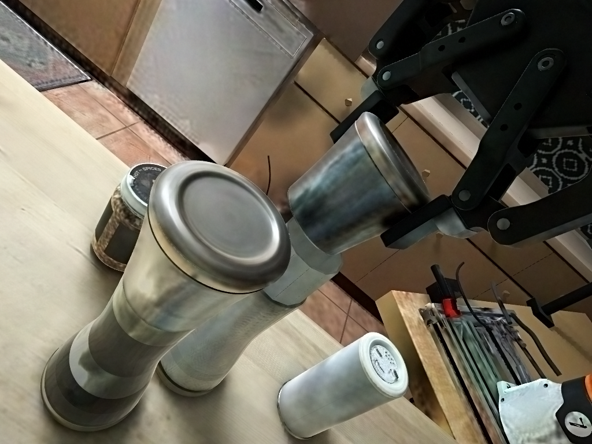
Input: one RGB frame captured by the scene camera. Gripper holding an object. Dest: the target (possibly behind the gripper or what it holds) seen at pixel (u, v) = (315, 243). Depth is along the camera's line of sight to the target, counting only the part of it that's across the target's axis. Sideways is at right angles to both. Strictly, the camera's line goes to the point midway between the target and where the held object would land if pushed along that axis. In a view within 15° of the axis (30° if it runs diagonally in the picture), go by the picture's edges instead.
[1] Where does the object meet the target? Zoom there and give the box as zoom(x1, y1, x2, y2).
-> zoom(240, 110, 460, 330)
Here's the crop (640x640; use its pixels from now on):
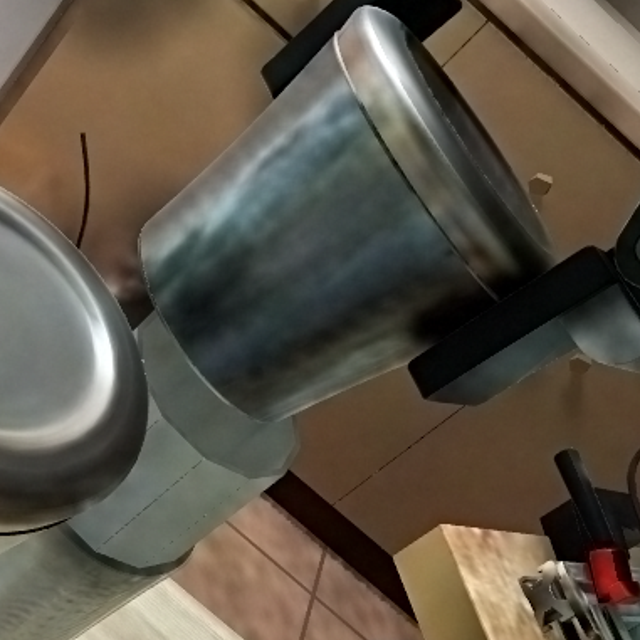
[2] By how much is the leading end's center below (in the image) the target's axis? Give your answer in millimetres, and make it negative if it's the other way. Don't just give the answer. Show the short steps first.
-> Leading end at (215, 319), target at (220, 388)
Gap along the axis ≈ 8.2 mm
Pushed straight on, it lands at (191, 342)
Its miss has a component of 53.6 px toward the top of the picture
Scale that way ≈ 4.87 px/mm
Offset = 53.6 / 4.87 = 11.0 mm
Final answer: -11.0
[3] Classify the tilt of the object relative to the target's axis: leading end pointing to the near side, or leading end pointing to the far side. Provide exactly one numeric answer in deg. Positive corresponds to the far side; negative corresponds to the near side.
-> -9
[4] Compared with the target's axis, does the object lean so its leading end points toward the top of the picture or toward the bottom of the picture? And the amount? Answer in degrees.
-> 9° up
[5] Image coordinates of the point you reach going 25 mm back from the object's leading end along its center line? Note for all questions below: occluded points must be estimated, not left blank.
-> (315, 252)
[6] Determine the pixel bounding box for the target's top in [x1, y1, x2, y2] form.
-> [136, 305, 300, 479]
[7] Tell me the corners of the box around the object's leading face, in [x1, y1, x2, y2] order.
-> [136, 219, 287, 424]
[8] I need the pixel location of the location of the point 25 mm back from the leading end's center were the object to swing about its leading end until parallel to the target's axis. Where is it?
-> (297, 241)
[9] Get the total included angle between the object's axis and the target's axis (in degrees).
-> 13
